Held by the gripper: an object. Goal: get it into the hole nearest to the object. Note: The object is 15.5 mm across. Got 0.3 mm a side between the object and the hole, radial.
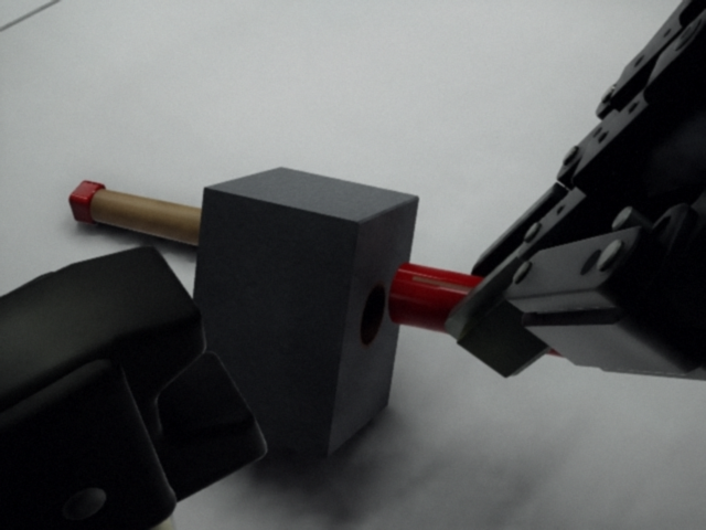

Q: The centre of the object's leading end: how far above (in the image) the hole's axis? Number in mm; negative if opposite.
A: 7
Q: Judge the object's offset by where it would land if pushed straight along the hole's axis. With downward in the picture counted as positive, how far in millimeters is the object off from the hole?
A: -7 mm
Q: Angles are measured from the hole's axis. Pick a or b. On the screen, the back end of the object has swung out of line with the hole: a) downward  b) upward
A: b
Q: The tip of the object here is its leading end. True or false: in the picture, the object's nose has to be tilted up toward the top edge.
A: True
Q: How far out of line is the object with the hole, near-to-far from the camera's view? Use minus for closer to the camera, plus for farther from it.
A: -4 mm
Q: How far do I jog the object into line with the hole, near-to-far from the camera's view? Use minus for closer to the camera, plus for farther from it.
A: +4 mm
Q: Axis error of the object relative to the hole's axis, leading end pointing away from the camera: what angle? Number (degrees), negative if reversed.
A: 3
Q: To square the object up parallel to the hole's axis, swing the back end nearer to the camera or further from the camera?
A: Further
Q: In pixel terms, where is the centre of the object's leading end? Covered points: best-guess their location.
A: (400, 292)
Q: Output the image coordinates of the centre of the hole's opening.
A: (373, 314)
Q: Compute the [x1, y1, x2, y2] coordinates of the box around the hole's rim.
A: [360, 284, 385, 345]
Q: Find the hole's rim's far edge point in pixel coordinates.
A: (382, 316)
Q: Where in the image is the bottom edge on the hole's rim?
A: (365, 345)
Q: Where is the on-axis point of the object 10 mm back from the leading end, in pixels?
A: (437, 300)
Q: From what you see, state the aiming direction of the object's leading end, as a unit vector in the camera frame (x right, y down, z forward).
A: [-0.90, -0.18, 0.39]
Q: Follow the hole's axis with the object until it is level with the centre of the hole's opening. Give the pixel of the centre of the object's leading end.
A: (374, 286)
